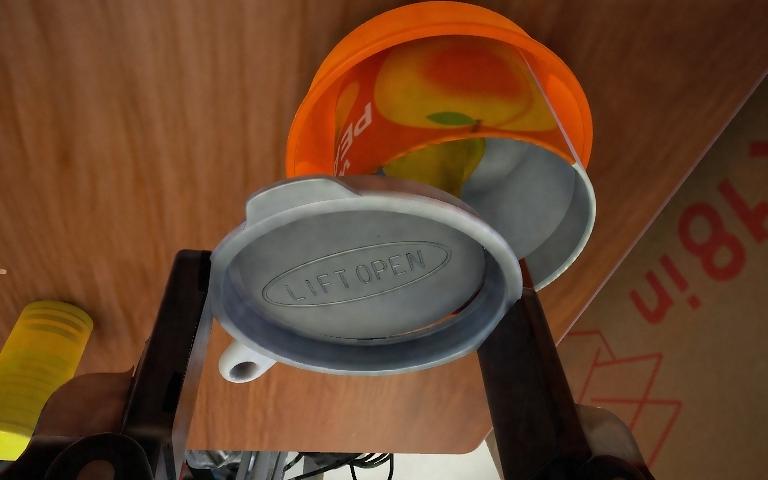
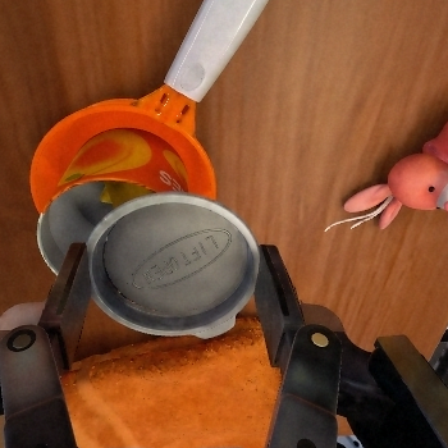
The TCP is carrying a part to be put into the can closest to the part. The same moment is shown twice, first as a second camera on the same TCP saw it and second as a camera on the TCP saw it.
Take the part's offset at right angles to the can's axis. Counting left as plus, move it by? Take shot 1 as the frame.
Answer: -24 mm
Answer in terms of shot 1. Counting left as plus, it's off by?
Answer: 24 mm
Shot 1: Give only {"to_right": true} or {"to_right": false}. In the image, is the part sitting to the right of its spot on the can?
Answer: {"to_right": false}
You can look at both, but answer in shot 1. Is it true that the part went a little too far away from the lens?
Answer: No
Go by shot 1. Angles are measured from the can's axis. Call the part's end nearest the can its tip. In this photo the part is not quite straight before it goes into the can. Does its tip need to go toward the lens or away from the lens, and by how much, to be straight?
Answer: Away from the lens, 3°
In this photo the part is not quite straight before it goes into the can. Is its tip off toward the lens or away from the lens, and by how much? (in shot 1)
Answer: Toward the lens, 3°
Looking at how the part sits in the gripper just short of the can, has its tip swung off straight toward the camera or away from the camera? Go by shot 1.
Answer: Its tip has swung 3° toward the camera.
